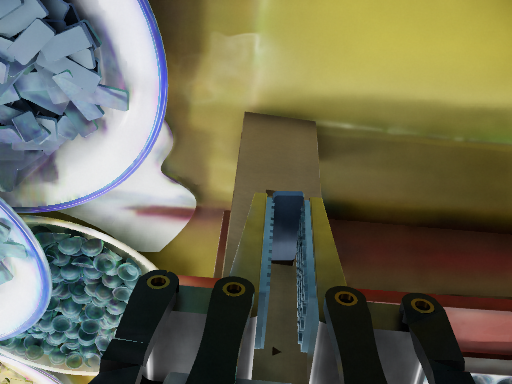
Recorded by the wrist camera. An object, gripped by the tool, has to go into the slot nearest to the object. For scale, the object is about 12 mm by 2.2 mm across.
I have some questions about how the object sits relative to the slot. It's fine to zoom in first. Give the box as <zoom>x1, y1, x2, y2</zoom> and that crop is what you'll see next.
<zoom>180, 150, 330, 300</zoom>
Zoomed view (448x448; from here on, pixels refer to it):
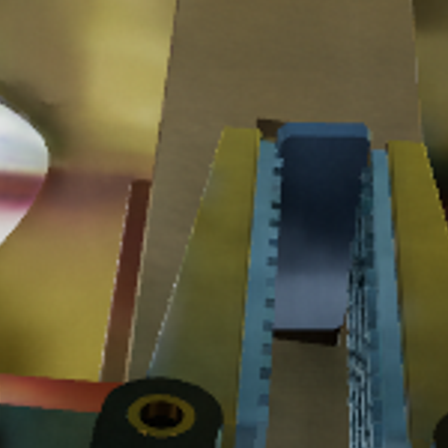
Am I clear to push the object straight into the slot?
Not yet. Swing the object's rear end 4° right, pivoting on its leading end. Turn it 7° clockwise, as seen from its rear end. Shift the object 1 mm left and 7 mm farther from the camera. Then slide it straight in.
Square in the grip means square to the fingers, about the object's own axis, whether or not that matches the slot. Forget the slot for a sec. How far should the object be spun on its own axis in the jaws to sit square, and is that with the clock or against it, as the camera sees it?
8 degrees with the clock
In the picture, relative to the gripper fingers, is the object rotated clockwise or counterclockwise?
It's rotated counterclockwise.
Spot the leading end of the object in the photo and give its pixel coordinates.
[301, 325]
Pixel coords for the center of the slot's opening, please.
[292, 329]
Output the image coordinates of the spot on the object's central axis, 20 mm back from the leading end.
[315, 215]
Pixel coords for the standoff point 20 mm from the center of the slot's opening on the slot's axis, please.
[315, 227]
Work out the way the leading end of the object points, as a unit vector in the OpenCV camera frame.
[-0.06, 0.80, 0.60]
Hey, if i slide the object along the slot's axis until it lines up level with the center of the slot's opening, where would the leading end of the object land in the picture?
[292, 363]
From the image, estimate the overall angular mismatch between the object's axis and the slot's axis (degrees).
4
